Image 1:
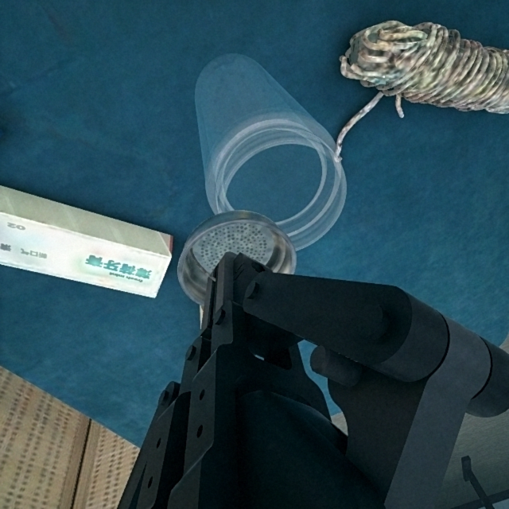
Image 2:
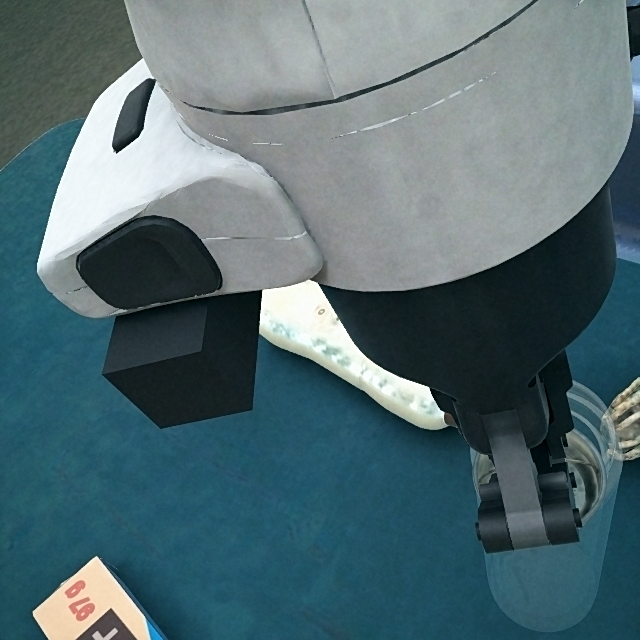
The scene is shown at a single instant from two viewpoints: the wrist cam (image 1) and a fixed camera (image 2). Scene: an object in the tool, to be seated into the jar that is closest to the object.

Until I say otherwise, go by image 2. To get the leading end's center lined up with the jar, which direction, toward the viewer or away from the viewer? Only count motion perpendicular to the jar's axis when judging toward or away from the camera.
Away

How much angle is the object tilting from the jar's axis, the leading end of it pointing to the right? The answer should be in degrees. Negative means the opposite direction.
-0.9

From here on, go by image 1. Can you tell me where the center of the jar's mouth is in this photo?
(284, 203)

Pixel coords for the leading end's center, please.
(234, 249)

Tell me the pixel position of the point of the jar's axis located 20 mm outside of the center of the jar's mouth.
(296, 227)

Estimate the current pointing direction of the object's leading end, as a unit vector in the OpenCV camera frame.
[-0.18, -0.61, 0.77]

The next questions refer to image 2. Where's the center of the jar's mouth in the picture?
(544, 428)

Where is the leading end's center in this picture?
(537, 489)

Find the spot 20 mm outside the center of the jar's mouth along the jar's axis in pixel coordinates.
(545, 404)

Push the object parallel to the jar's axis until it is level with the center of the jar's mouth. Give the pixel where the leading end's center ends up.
(537, 492)

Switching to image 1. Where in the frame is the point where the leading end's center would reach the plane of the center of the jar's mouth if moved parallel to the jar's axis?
(233, 245)
